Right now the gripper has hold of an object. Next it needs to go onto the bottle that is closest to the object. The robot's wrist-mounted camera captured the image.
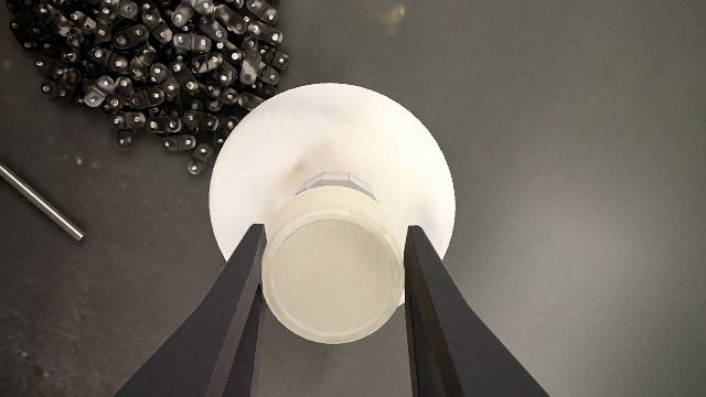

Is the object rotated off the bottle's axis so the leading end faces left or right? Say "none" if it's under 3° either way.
none
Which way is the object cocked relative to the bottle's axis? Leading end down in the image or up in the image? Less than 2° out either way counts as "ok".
ok
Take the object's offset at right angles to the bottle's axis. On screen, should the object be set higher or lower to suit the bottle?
higher
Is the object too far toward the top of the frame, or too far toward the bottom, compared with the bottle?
Too far toward the bottom
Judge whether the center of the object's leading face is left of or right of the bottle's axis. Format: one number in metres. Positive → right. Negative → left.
-0.0003
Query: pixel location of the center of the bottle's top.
(334, 229)
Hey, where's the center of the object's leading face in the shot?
(333, 250)
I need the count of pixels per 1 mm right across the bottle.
3.2
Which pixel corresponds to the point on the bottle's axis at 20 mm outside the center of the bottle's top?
(333, 246)
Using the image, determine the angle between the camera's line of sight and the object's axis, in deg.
17°
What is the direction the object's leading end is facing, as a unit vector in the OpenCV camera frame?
[-0.03, -0.19, 0.98]
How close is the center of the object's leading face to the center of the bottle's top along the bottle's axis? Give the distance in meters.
Hard to tell from nearly end-on: roughly 0.0030 to 0.0190 m. A side view would help.
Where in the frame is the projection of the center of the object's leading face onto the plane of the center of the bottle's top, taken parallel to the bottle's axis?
(333, 245)
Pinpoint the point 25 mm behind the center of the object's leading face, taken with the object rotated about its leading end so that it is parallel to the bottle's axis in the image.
(331, 277)
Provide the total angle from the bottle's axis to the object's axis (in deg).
1°
